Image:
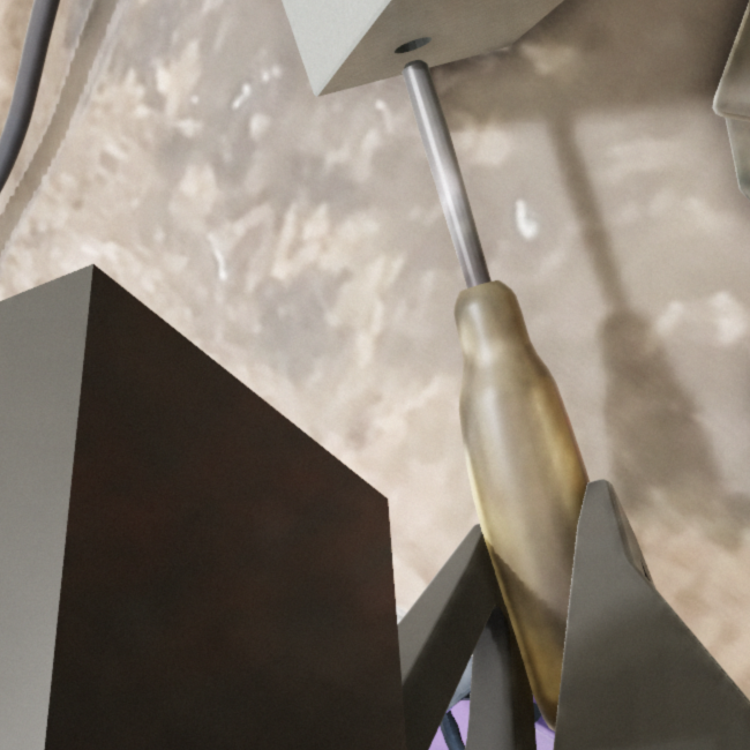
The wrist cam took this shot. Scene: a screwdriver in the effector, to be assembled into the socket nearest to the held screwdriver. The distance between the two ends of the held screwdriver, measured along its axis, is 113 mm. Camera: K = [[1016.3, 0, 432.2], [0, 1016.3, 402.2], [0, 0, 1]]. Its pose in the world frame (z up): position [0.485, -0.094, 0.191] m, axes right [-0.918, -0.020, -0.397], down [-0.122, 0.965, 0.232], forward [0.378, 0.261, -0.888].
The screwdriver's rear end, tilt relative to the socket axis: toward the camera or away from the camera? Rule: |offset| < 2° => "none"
toward

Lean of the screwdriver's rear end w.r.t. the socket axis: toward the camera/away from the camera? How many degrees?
toward, 4°

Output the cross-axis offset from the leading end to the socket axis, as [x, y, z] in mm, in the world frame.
[-0.6, -0.2, -0.6]

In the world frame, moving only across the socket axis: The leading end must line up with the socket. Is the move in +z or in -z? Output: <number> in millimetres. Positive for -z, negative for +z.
0.6

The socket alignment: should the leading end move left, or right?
right

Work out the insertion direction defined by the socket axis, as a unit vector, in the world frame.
[0.37, -0.93, 0.00]

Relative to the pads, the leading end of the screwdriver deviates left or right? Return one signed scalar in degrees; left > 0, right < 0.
0

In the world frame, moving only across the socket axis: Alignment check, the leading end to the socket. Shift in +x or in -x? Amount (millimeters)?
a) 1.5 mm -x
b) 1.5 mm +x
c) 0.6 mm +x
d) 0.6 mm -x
d

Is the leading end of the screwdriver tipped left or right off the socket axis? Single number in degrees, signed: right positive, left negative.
1

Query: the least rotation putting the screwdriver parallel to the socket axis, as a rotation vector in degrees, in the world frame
[-4, -2, 0]
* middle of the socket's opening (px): [412, 45]
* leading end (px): [413, 63]
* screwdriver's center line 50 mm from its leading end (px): [504, 357]
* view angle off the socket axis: 77°
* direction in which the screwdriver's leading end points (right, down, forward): [-0.30, -0.95, -0.03]
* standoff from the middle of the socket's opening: 2.7 mm
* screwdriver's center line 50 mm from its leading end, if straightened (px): [509, 354]
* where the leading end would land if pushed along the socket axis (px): [407, 46]
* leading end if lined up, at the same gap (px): [418, 61]
